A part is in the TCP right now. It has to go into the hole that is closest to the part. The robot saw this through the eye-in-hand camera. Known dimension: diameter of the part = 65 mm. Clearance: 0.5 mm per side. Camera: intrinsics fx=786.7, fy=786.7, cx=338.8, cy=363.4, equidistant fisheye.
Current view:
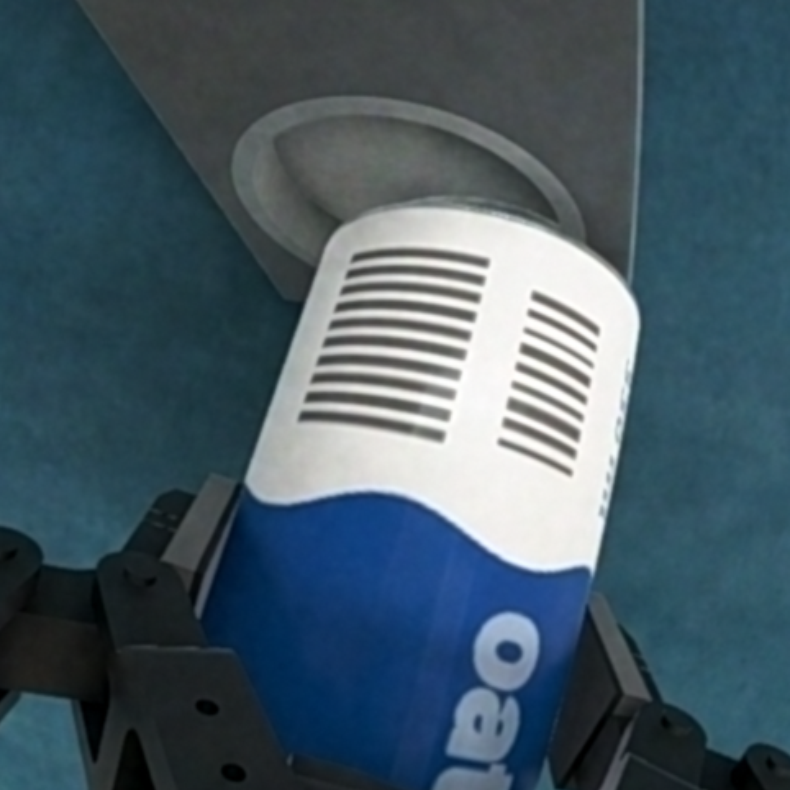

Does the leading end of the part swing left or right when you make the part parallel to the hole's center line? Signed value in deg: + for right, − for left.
-1
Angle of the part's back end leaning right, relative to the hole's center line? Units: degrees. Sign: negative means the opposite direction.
-1
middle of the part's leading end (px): [487, 268]
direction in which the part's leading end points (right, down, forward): [0.29, -0.89, 0.34]
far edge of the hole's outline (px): [393, 289]
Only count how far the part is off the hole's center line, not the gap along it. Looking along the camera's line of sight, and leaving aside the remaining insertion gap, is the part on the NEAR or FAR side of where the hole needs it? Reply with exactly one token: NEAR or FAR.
FAR
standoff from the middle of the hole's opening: 5 mm
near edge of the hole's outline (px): [419, 122]
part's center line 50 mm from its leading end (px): [426, 500]
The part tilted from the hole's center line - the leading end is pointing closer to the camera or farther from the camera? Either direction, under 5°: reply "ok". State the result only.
ok
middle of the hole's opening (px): [404, 220]
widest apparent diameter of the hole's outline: 319 px
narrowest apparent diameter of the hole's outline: 168 px
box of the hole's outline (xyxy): [253, 114, 562, 299]
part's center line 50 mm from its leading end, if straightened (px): [429, 501]
